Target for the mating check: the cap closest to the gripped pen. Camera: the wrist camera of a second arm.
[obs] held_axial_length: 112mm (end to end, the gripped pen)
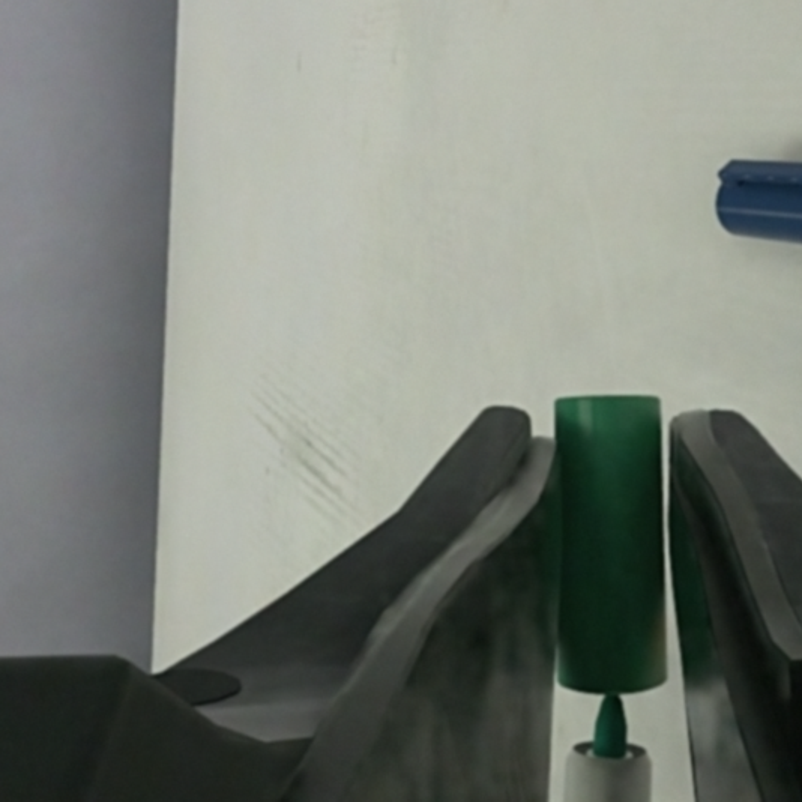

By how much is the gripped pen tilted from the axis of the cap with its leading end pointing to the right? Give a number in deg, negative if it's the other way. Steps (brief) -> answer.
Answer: Leading end at [612, 690]
10 mm back along its center line: [607, 788]
If it were straight, that would be at [614, 788]
The difference has a component of 6.6 px to the left
At about 9.38 px/mm, that's 6.6 / 9.38 = 0.7 mm
Its tail end leans asin(0.7 / 10) = 4° that way, so its leading end points to the right
Final answer: 4

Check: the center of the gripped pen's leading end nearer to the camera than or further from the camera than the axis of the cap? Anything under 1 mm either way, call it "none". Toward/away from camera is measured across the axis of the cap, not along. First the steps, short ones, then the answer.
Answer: Leading end at [612, 690], cap at [612, 684]
Gap along the axis ≈ 0.7 mm
Pushed straight in, it lands at [612, 684]
Its miss has a component of 0.3 px further from the camera
Scale that way ≈ 1.66 px/mm
Offset = 0.3 / 1.66 = 0.2 mm
Final answer: none

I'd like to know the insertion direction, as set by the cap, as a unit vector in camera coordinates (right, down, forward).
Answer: [-0.02, -0.99, 0.16]

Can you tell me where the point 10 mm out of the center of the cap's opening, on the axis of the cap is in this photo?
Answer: [614, 782]

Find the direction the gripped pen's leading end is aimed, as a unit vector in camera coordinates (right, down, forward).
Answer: [0.05, -0.99, 0.14]

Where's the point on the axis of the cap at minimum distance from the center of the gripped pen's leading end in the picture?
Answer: [612, 691]

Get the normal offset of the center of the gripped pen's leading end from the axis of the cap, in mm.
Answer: 0.2
